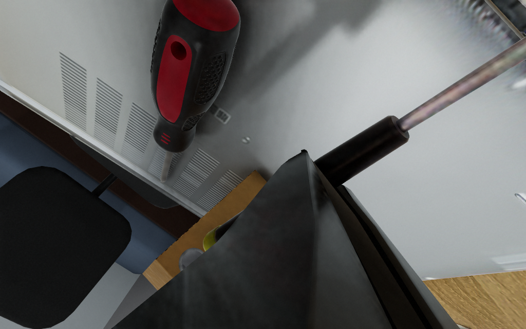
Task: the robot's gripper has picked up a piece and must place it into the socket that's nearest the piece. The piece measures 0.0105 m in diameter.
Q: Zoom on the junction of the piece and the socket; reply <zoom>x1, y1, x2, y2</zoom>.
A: <zoom>140, 200, 240, 300</zoom>
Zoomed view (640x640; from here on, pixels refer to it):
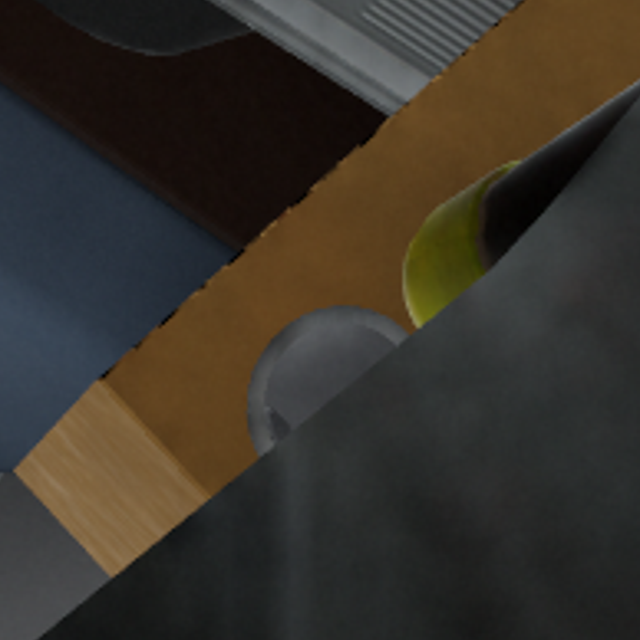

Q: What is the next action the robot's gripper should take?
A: Tilt the piece's tail end 7° left and 5° toward the bottom of the picture, pivoting on its leading end. Shift the piece 2.7 mm toward the bottom of the picture. Then push it straight in.
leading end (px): (464, 287)
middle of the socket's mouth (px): (341, 400)
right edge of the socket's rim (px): (416, 407)
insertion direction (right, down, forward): [-0.47, 0.45, 0.76]
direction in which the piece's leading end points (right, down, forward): [-0.58, 0.48, 0.66]
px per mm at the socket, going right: 13.0

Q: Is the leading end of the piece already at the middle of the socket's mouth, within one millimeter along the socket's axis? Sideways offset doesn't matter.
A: no
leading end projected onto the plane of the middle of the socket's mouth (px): (349, 364)
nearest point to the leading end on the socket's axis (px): (456, 329)
